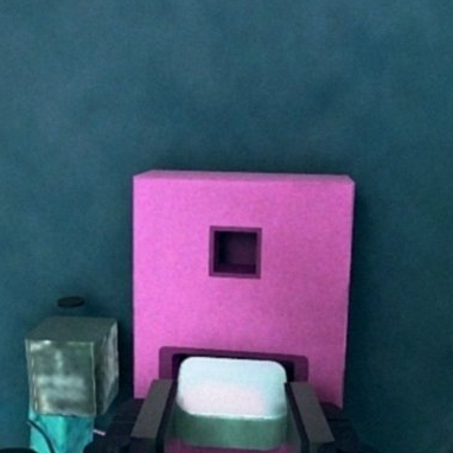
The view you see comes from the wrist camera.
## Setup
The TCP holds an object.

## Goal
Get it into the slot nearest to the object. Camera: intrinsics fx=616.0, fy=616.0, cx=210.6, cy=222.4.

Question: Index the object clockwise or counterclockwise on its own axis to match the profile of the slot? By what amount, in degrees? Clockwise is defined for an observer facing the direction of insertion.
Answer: Counterclockwise, 2°
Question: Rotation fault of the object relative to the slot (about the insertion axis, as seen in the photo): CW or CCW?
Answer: CW
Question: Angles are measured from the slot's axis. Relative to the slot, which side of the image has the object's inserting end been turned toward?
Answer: Left
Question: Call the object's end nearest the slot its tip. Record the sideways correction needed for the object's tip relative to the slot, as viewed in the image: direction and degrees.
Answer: Right, 8°
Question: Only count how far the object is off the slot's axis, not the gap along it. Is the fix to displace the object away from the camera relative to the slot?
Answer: Yes
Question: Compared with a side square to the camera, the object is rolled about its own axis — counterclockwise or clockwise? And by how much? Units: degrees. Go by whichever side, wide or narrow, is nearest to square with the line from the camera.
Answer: Clockwise, 1°
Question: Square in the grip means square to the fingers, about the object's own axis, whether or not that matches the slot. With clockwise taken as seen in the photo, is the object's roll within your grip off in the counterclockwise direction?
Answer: No
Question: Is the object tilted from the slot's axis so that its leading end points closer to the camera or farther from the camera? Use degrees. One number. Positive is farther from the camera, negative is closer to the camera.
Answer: -11
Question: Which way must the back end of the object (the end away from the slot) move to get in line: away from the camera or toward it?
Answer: Toward it
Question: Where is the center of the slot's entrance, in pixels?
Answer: (231, 384)
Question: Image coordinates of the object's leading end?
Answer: (232, 374)
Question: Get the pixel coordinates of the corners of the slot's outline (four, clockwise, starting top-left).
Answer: (172, 352), (294, 361), (292, 416), (171, 406)
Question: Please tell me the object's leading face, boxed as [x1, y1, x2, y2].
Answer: [182, 356, 283, 392]
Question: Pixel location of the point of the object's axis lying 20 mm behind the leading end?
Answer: (230, 426)
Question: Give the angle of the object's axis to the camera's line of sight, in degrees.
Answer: 36°
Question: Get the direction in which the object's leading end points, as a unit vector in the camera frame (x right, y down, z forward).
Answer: [0.05, -0.38, 0.93]
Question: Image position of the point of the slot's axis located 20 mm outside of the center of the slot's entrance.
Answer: (222, 420)
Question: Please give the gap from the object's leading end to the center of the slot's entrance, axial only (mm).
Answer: 4 mm
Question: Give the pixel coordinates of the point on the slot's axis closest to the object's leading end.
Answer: (230, 390)
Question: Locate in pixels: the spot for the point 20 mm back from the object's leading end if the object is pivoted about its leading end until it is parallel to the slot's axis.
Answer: (222, 409)
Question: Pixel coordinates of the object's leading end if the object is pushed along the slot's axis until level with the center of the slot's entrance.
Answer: (233, 369)
